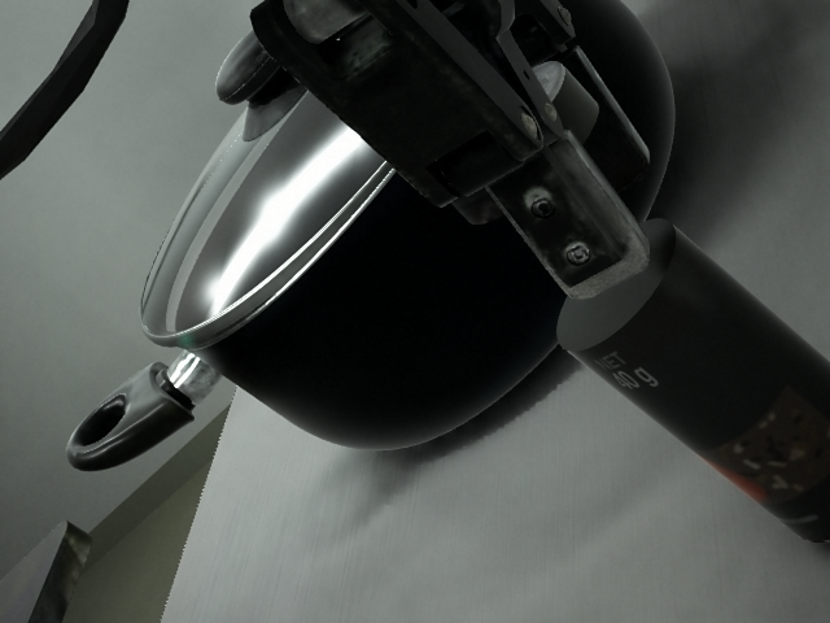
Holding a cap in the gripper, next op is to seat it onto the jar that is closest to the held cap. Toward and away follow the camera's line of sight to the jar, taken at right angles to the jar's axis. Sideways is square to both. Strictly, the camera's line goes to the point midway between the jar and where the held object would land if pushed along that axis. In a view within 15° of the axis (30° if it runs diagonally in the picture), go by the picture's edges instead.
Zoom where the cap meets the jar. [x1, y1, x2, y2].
[390, 0, 830, 440]
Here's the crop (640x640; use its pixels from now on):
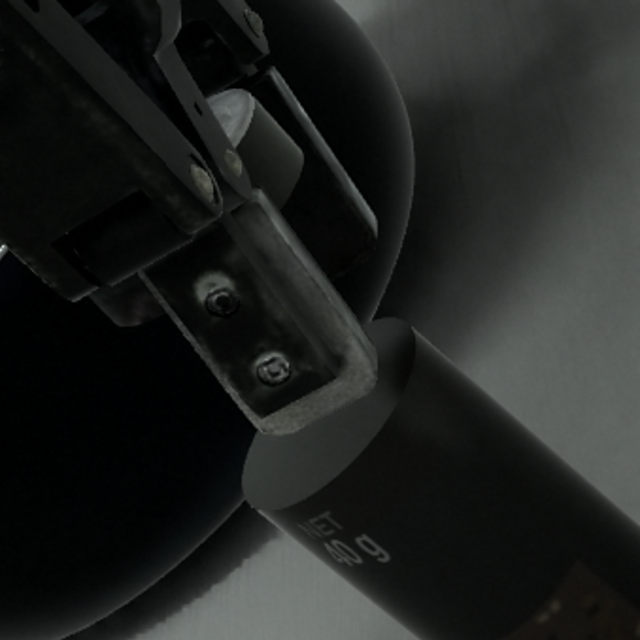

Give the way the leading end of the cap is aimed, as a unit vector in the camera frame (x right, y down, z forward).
[0.68, 0.66, 0.32]

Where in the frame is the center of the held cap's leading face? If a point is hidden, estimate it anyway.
(204, 234)

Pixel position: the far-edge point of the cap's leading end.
(176, 212)

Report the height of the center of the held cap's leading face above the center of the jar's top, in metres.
0.0376

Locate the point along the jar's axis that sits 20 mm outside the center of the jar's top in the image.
(241, 341)

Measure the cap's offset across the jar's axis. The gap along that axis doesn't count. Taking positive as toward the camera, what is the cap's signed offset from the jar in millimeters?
+2.2 mm

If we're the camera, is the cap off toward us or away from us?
toward us

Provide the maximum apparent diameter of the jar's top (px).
240

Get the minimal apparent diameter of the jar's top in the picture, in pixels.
99

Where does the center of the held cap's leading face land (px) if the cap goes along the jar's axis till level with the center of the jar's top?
(367, 373)

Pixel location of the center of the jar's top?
(326, 412)

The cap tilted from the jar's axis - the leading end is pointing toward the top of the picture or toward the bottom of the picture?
down

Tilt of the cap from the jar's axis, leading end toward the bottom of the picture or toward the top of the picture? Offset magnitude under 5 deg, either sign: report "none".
down

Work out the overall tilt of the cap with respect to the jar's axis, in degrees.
6

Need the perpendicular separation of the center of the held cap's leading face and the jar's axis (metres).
0.0097
